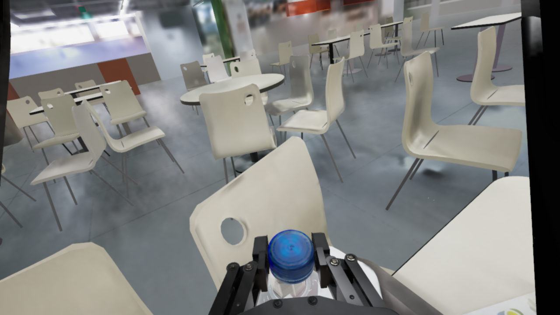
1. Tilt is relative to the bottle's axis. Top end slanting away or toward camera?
toward
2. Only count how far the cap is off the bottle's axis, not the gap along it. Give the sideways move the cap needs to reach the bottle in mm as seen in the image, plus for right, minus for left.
-5 mm
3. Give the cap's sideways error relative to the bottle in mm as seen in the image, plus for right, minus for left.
+5 mm
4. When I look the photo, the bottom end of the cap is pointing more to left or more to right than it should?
left
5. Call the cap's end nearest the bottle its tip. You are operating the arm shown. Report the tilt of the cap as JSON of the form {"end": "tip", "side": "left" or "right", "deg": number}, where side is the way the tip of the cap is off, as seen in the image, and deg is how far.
{"end": "tip", "side": "left", "deg": 5}
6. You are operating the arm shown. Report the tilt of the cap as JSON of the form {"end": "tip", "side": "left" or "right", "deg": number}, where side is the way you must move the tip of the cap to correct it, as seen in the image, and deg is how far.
{"end": "tip", "side": "right", "deg": 5}
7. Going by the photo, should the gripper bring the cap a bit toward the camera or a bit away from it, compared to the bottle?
A bit away from the camera, 4 mm.
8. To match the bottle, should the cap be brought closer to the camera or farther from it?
Farther
